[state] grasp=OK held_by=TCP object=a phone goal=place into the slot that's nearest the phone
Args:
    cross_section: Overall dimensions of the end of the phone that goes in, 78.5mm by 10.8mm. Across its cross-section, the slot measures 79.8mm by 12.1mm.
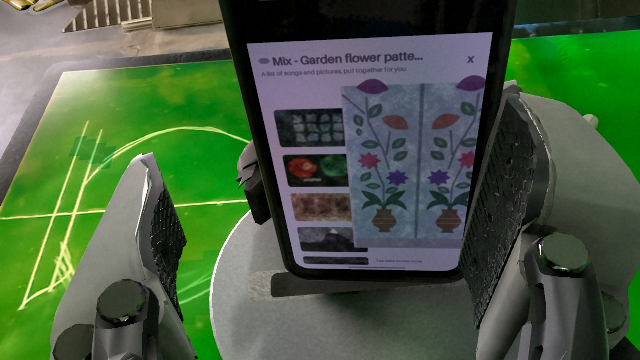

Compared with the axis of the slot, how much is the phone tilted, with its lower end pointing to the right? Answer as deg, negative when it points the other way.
4

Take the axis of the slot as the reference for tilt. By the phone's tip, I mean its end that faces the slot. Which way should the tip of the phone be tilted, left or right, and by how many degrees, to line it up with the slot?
Left, 4 degrees

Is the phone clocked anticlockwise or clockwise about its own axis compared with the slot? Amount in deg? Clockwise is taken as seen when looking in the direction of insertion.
9° clockwise

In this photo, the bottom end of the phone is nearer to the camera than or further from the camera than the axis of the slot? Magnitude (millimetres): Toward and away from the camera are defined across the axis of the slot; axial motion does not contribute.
1.4 mm further

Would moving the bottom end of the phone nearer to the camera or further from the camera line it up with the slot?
nearer

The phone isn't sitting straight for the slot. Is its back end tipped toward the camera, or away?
Away

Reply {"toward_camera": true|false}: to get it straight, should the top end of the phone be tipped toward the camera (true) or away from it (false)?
{"toward_camera": true}
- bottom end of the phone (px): (375,273)
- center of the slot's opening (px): (360,278)
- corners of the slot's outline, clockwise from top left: (270,273), (447,258), (454,282), (270,297)
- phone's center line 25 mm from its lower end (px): (374,236)
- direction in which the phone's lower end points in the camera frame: [0.10, 0.72, 0.68]
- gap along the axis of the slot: 1.9 mm
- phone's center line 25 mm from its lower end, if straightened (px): (377,241)
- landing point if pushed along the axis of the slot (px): (375,276)
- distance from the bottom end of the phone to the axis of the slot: 6.4 mm
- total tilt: 6°
